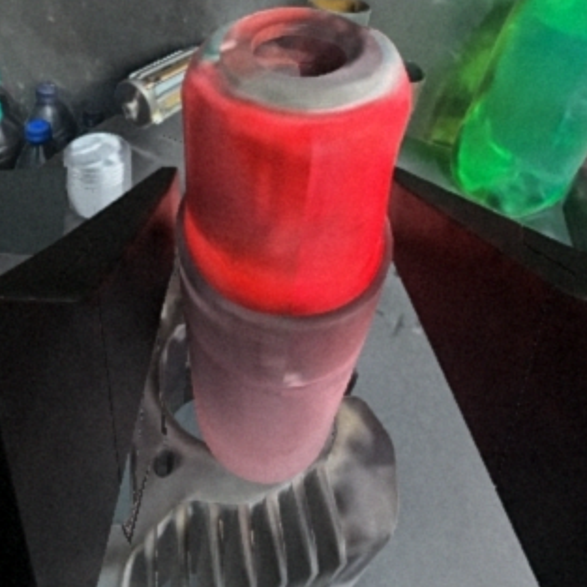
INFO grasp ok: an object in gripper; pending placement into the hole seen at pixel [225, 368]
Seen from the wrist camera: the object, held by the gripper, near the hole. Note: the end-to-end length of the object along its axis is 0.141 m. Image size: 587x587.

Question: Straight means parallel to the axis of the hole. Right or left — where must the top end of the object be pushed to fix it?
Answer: It must be pushed to the right.
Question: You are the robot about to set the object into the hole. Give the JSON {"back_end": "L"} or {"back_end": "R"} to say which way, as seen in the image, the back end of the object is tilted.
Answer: {"back_end": "L"}
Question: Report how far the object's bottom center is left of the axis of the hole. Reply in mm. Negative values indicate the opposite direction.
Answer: -14.7
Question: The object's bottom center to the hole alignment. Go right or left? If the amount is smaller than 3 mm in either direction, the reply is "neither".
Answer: Left
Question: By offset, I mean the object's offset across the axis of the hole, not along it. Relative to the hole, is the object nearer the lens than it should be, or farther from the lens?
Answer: Nearer
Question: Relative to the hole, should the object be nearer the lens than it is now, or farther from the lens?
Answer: Farther
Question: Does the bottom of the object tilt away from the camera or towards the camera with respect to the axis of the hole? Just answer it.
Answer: Away
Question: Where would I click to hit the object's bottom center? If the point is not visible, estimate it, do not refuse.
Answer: (262, 396)
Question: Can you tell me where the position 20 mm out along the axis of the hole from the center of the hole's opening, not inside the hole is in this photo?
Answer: (230, 337)
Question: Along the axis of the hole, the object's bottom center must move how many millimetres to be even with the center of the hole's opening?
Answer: 4.5 mm
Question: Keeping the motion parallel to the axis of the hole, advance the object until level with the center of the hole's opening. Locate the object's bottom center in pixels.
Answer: (261, 403)
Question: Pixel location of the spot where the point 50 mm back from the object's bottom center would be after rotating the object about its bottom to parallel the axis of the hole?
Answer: (284, 309)
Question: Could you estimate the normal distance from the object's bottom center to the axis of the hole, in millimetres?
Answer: 16.7 mm
